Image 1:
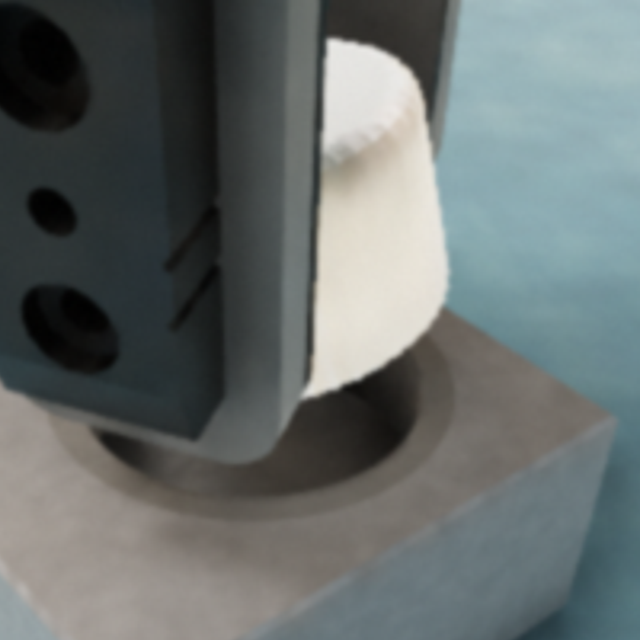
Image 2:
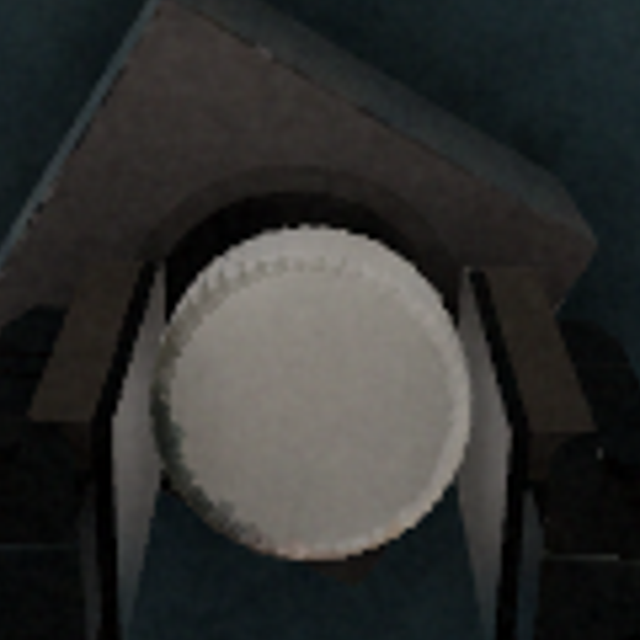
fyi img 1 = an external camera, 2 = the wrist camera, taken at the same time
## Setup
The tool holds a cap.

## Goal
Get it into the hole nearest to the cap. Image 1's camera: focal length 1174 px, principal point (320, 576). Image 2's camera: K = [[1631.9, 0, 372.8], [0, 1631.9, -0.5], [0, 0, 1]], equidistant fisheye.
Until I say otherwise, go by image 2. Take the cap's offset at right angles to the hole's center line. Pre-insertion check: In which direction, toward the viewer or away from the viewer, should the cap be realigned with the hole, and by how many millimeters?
Toward the viewer, 1.6 mm
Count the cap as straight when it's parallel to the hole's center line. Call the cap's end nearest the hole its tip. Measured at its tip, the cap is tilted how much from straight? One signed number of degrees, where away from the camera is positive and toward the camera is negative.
+13°
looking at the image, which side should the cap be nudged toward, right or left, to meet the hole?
left
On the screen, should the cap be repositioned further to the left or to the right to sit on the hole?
It should be repositioned further to the left.
